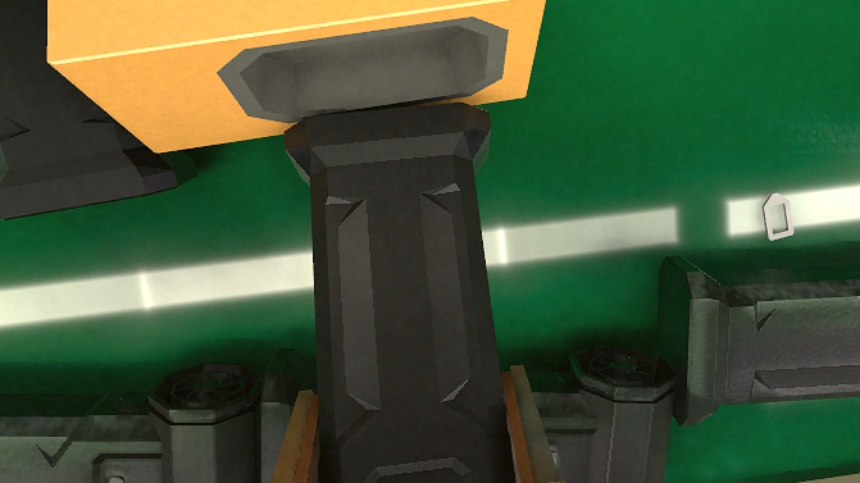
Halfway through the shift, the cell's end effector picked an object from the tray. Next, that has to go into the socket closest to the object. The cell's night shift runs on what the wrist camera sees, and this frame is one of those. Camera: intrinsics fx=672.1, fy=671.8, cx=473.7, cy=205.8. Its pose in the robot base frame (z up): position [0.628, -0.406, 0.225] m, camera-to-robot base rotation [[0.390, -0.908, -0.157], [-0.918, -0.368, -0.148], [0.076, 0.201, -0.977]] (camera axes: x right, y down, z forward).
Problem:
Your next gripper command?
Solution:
Tilt the object's rear end 3 deg to the right and 4 deg away from the viewer, pivoting on its leading end. Shift the object 3.0 mm to the left and 33.2 mm toward the viewer. Then guide it straight in.

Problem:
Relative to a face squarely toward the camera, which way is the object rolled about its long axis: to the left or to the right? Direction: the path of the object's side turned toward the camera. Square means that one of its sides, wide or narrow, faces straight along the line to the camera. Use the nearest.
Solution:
Left

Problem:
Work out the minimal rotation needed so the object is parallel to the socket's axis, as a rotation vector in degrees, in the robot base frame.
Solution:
[3, -3, 3]

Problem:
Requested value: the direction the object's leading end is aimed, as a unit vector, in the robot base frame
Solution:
[0.74, 0.40, -0.54]

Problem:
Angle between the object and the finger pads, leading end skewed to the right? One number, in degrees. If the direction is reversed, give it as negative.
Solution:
0

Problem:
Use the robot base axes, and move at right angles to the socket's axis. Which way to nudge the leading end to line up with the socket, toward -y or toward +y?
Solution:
+y

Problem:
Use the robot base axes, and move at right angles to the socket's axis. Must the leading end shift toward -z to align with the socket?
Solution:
No

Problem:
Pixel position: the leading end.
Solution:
(390,135)

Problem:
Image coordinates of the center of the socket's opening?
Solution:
(371,75)

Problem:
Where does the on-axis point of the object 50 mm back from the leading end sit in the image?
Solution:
(403,286)

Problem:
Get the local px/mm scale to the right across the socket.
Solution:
3.7

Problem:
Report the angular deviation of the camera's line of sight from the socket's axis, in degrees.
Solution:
61 deg

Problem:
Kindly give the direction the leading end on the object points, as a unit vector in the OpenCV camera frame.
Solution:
[-0.12, -0.93, 0.35]

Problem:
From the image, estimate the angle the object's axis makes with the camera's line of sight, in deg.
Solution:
63 deg

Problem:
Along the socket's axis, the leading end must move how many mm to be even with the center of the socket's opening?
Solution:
4.0 mm

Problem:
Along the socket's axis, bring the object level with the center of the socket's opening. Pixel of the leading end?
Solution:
(388,124)

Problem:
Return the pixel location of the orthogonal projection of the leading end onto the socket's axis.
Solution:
(373,88)
